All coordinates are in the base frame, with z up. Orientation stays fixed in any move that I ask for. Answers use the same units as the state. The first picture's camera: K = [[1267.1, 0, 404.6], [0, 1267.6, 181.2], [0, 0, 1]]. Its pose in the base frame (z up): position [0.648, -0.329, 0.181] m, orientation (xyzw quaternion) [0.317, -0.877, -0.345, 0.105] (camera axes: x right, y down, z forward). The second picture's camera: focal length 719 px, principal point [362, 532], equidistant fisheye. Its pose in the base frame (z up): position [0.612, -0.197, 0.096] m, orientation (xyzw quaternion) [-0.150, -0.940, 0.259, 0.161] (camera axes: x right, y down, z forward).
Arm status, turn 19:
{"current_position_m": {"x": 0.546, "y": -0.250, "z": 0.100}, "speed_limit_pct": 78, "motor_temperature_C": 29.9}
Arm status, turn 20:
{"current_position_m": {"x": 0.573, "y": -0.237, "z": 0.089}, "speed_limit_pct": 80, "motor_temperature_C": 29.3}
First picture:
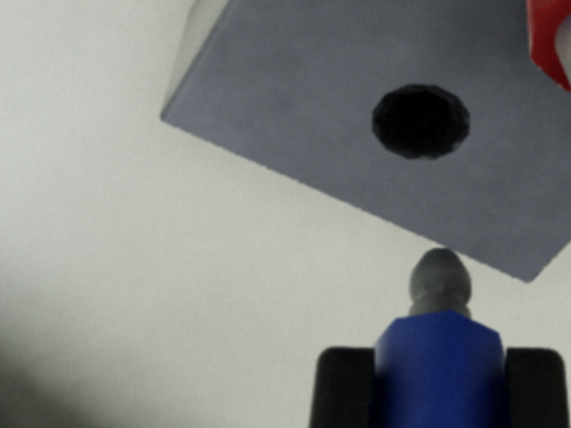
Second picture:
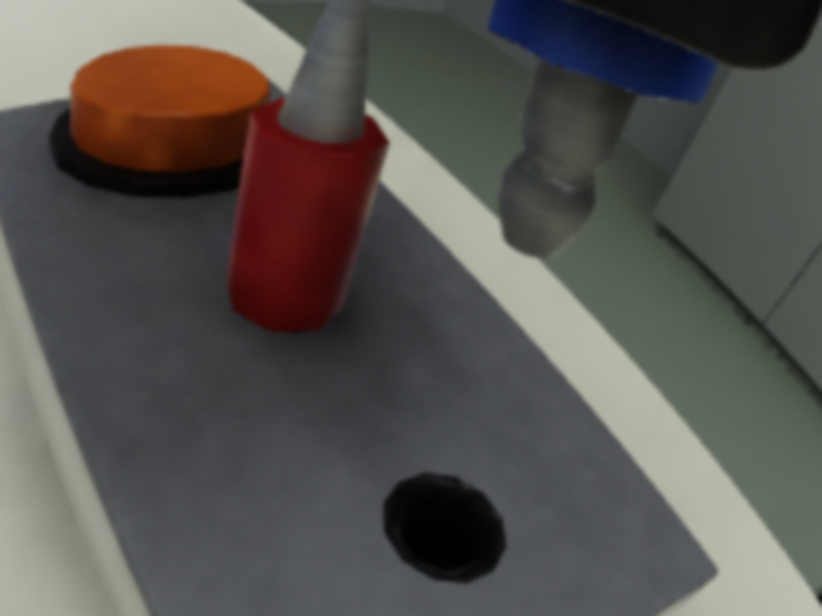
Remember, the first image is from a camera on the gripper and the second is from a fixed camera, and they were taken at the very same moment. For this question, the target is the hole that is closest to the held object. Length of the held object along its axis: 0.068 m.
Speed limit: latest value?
80%
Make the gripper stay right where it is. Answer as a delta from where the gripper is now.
{"x": 0.000, "y": 0.000, "z": 0.000}
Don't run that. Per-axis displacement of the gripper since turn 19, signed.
{"x": 0.027, "y": 0.013, "z": -0.011}
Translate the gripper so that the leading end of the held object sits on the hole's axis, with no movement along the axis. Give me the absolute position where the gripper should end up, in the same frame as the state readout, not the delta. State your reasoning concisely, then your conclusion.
Now at {"x": 0.573, "y": -0.237, "z": 0.089}
Move by {"x": -0.001, "y": 0.007, "z": 0.000}
x: 0.573 - 0.001 = 0.572
y: -0.237 + 0.007 = -0.230
z: 0.089 + 0.000 = 0.089
So: {"x": 0.572, "y": -0.230, "z": 0.089}
